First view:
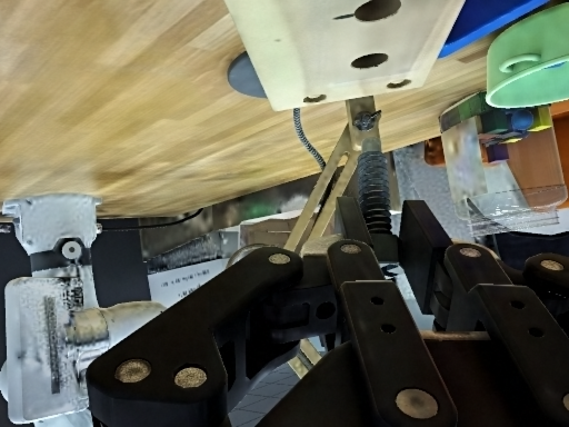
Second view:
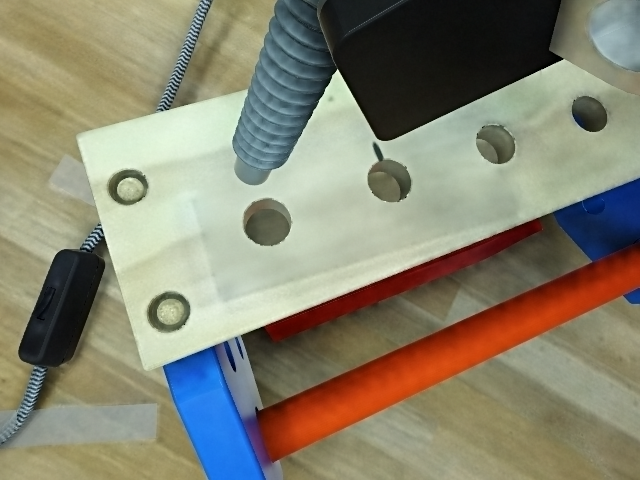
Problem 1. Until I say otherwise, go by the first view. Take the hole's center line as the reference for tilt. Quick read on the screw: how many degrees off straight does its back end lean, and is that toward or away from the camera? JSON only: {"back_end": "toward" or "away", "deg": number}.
{"back_end": "toward", "deg": 21}

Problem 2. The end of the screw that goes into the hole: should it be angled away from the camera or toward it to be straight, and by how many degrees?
Toward the camera, 21°

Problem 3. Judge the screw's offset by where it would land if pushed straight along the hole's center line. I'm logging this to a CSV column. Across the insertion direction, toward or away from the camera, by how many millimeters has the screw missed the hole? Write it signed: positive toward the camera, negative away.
-1.6

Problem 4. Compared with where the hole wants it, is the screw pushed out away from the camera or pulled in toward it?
Pushed out

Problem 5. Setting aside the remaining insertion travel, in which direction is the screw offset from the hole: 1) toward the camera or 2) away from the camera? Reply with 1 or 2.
2

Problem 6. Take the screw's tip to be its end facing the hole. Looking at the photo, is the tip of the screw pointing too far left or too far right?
It's pointing too far right.

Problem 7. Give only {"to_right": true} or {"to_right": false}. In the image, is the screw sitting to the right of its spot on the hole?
{"to_right": false}

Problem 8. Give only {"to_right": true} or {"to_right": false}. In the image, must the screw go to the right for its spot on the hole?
{"to_right": true}

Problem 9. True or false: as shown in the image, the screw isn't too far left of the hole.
False
